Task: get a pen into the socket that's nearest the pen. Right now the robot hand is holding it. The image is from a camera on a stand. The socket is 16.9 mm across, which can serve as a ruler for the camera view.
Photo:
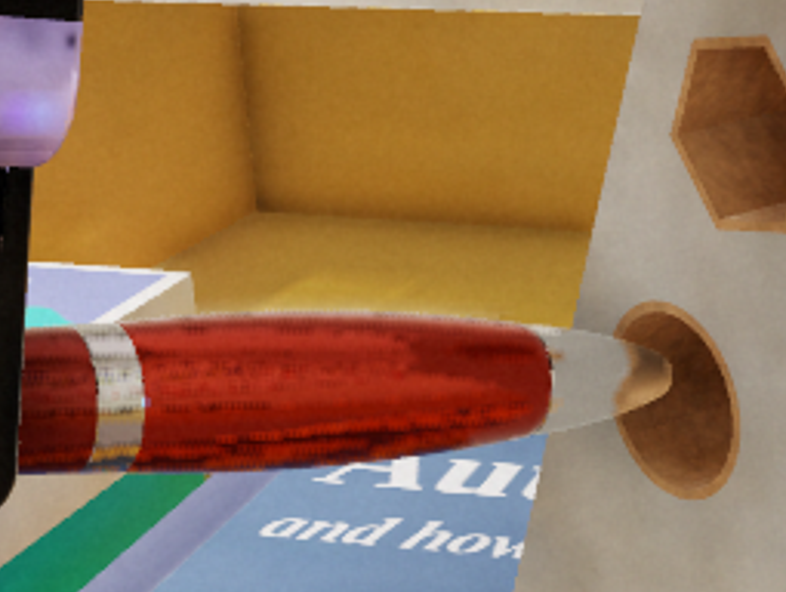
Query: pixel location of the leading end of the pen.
(662, 374)

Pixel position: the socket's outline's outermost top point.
(644, 313)

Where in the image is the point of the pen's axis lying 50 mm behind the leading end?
(151, 396)

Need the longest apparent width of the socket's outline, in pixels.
183 px

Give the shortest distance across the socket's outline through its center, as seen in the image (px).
110 px

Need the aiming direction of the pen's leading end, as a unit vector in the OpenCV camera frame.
[0.83, -0.07, 0.55]

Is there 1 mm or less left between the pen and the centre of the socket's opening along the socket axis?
yes

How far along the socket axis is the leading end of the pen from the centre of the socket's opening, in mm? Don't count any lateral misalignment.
0.6 mm

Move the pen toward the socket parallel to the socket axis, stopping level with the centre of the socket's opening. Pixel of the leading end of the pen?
(666, 372)

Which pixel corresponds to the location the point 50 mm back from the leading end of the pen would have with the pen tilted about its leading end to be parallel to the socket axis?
(182, 522)

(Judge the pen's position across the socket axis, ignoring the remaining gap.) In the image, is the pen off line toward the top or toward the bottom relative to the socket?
Toward the top

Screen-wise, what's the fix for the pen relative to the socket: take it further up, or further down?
Take it further down on the screen.

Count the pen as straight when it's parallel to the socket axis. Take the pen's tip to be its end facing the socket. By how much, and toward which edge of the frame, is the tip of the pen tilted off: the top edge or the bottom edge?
12° toward the bottom edge

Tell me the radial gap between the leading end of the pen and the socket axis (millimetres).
2.7 mm
